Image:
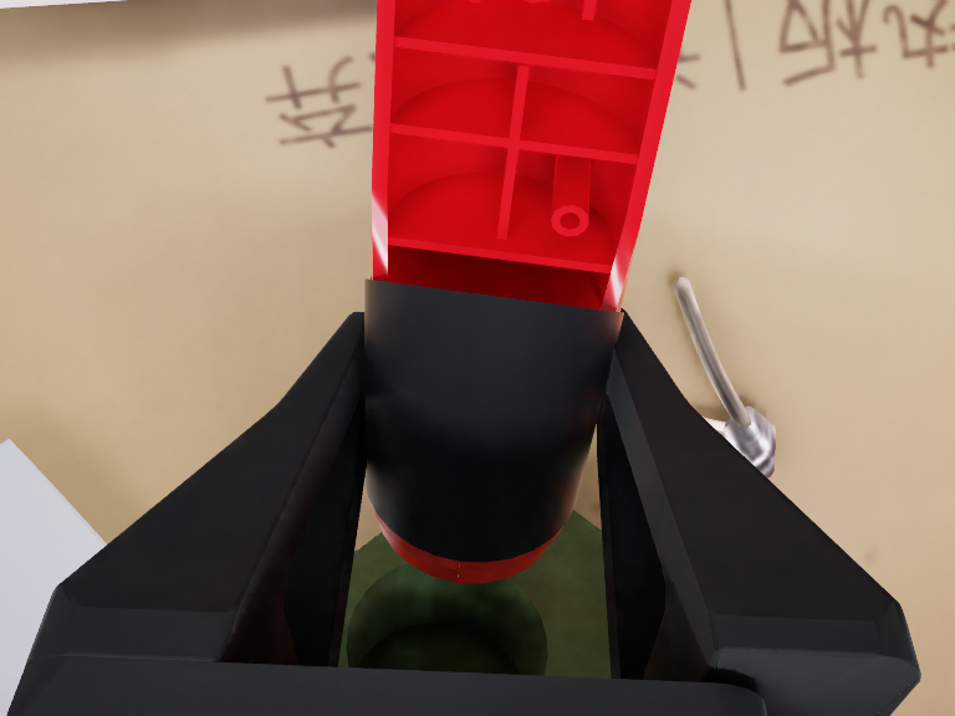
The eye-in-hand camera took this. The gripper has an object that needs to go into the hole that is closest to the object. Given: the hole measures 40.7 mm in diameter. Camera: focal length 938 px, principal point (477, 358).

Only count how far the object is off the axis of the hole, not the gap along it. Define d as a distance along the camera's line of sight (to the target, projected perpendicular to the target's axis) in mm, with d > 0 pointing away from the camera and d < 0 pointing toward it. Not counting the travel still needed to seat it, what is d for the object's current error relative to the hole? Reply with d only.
13.1
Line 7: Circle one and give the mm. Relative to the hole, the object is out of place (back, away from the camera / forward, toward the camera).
Back, away from the camera, 13.1 mm
